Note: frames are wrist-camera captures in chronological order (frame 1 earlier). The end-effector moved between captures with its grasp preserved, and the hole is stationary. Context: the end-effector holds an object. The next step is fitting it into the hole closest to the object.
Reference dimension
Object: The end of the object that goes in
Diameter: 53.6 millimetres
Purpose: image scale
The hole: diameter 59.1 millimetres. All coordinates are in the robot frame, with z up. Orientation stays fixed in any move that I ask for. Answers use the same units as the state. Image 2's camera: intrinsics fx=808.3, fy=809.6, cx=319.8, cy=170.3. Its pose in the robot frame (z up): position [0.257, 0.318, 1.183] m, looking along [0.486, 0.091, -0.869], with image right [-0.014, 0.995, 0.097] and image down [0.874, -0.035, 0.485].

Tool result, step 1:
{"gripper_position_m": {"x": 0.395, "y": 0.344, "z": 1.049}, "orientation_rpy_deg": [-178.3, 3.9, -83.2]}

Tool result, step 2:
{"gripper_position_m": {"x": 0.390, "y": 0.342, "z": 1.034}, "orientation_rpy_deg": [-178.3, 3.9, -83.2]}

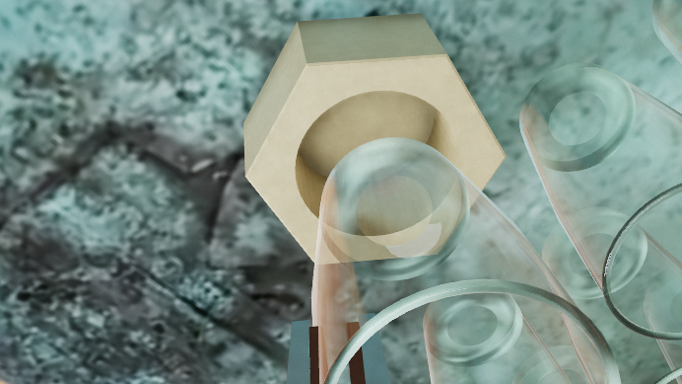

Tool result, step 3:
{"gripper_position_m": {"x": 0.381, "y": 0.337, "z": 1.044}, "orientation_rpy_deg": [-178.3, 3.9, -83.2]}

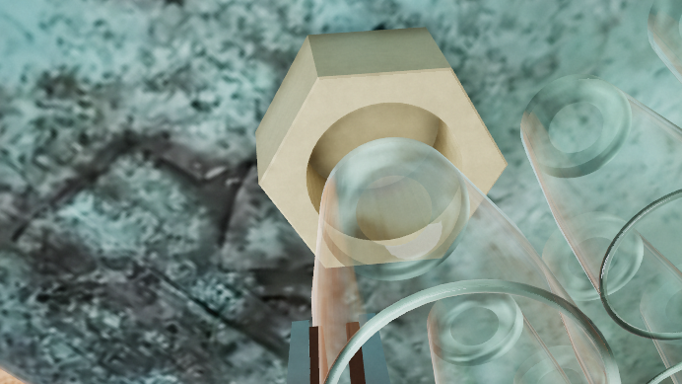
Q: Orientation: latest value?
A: [-178.3, 3.9, -83.2]
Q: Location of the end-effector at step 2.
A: {"x": 0.390, "y": 0.342, "z": 1.034}
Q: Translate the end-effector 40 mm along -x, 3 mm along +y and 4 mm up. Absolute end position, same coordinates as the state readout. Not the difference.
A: {"x": 0.341, "y": 0.340, "z": 1.048}
